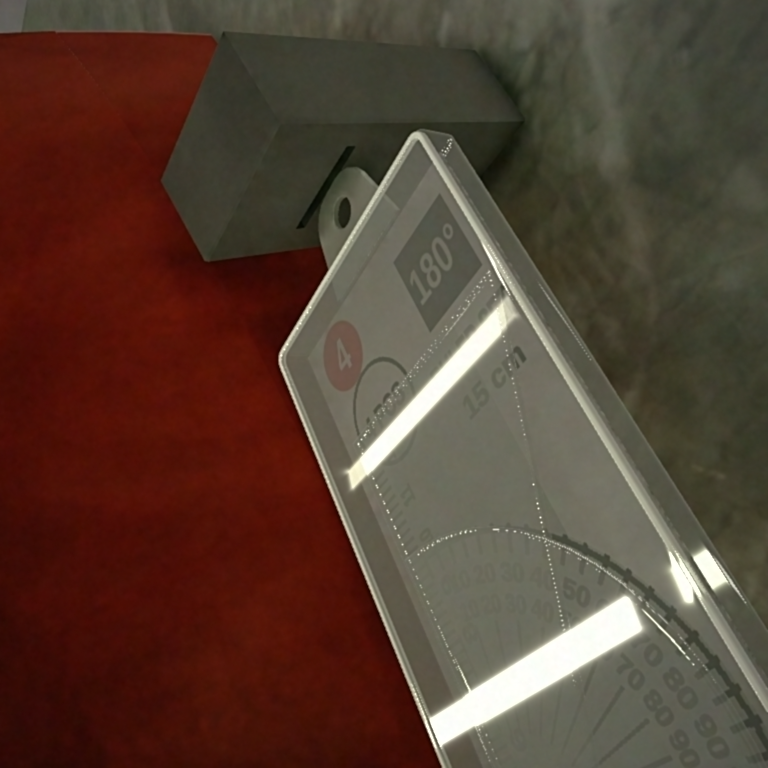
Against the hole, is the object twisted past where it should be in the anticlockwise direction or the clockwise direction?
clockwise

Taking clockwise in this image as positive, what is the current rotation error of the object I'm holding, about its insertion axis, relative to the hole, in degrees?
+2°

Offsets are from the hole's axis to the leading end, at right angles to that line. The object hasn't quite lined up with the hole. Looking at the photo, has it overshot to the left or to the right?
It has overshot to the right.

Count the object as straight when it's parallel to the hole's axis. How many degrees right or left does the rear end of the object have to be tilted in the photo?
4° right.

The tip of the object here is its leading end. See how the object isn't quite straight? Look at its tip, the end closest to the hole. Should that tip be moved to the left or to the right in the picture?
Left

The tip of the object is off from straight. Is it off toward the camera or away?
away

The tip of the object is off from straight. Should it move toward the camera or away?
toward

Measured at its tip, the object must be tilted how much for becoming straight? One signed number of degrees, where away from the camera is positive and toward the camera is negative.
-12°
